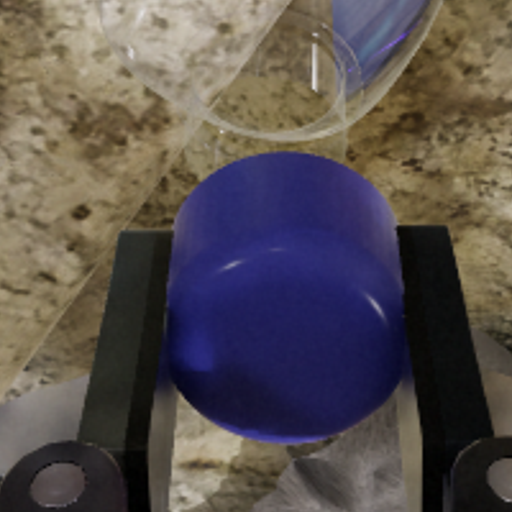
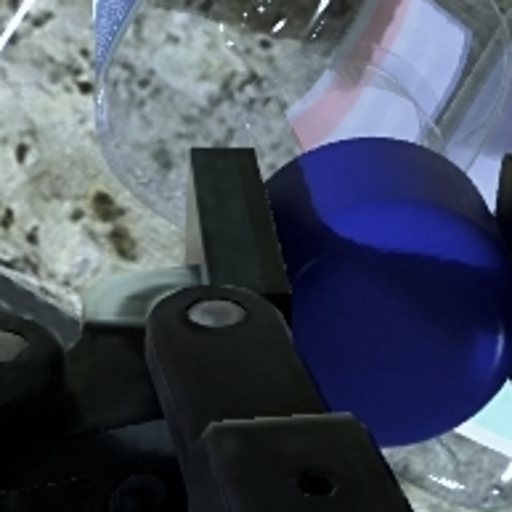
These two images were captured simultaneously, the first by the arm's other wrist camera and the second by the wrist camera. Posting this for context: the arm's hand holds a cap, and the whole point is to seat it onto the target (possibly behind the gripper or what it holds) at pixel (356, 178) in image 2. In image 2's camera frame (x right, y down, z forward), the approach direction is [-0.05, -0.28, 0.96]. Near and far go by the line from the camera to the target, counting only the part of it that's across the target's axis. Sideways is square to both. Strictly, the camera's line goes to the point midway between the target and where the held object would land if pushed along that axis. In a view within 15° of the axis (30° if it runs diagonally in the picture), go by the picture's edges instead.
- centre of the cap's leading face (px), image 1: (285, 252)
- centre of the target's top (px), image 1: (264, 144)
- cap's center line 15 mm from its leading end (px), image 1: (285, 328)
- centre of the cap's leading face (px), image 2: (362, 256)
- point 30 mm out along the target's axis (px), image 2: (403, 257)
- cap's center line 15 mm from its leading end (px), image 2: (384, 321)
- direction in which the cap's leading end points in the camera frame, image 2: [-0.03, -0.40, 0.91]
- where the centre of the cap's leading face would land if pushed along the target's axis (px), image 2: (328, 190)
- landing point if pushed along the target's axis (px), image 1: (288, 135)

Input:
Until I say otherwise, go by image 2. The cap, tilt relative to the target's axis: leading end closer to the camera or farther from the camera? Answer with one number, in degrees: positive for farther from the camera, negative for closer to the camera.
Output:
-6

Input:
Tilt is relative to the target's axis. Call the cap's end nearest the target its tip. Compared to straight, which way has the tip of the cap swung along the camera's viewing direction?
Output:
Toward the camera

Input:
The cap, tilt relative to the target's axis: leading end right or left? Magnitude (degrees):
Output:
5° right
